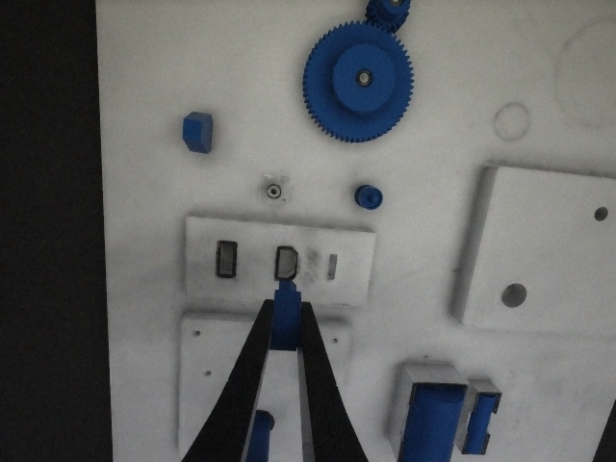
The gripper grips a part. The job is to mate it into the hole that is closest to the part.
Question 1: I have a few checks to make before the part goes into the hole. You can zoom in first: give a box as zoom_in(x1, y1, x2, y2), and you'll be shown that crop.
zoom_in(190, 180, 340, 330)
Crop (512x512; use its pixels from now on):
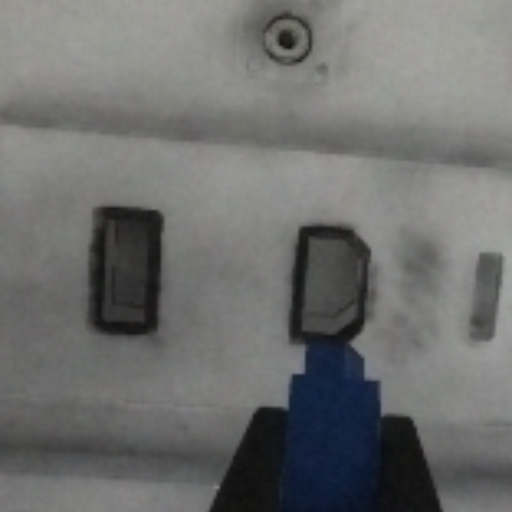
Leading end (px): (331, 386)
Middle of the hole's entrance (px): (332, 287)
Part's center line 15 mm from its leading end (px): (328, 459)
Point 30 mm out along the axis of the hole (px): (332, 350)
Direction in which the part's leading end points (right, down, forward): [-0.03, -0.47, 0.88]
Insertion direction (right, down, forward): [-0.07, -0.22, 0.97]
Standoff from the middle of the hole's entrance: 37.0 mm
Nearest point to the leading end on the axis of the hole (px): (332, 369)
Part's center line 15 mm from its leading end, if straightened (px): (331, 433)
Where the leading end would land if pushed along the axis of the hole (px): (331, 302)

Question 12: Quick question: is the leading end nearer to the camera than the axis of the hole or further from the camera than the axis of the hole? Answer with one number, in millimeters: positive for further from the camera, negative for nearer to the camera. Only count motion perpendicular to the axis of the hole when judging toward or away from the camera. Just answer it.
2.8

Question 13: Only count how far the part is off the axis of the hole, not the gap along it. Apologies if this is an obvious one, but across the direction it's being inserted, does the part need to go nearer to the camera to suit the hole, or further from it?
nearer

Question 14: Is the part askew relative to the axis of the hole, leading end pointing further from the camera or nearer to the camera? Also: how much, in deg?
15° nearer

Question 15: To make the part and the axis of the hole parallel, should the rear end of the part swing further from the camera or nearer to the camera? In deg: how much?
15° nearer
